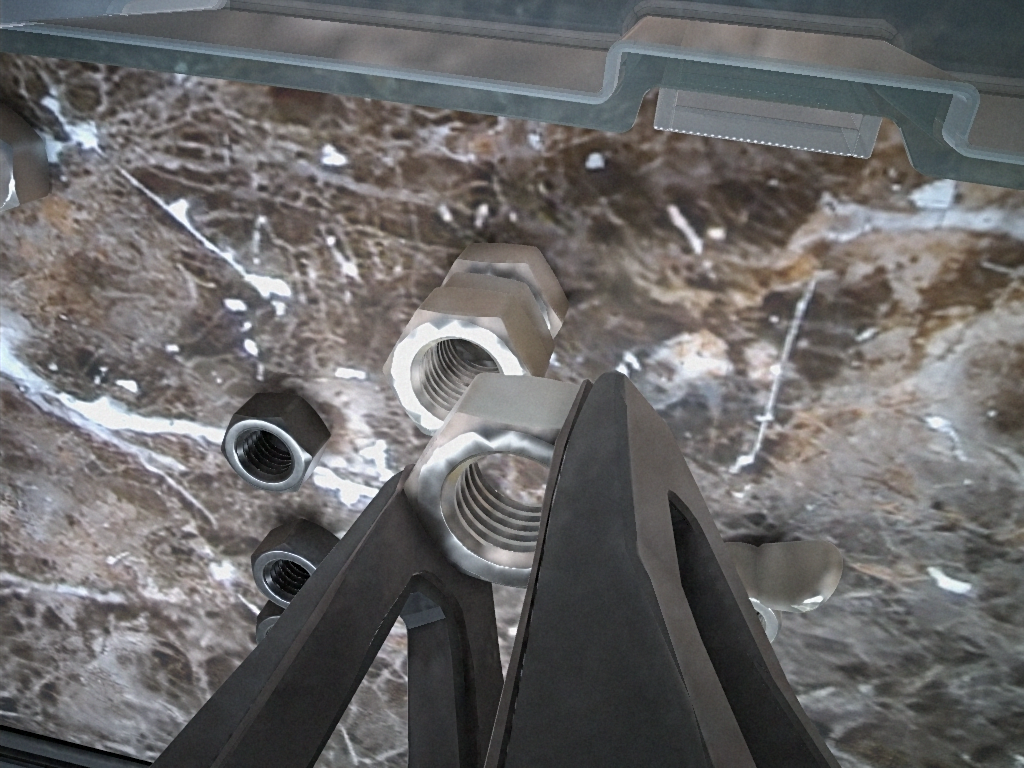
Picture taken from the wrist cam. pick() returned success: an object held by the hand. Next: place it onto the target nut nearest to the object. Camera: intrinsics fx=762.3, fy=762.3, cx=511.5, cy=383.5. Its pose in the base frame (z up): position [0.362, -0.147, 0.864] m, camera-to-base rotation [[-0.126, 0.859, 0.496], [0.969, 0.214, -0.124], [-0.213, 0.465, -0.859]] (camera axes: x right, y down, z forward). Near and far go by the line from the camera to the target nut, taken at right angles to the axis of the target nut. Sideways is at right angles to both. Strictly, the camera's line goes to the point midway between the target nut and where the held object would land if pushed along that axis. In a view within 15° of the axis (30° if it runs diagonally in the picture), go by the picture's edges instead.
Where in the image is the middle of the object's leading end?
x=530, y=454
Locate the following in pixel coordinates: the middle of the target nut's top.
x=457, y=382
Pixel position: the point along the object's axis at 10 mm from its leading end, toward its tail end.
x=513, y=500
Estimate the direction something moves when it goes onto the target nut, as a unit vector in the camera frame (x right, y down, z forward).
[0.21, -0.47, 0.86]
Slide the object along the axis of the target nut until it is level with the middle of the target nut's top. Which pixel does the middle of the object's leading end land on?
x=559, y=371
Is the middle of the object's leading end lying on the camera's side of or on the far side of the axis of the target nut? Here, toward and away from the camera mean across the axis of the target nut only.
Camera's side
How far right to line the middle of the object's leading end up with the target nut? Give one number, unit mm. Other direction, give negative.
-14
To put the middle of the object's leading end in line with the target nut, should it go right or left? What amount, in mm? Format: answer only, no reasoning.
14 mm left
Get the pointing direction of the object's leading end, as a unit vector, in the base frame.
[0.00, 0.01, -1.00]
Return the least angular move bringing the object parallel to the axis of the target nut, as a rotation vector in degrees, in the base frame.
[-1, 0, 0]
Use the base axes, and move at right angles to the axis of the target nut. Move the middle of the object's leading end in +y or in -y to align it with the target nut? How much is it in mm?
16 mm -y
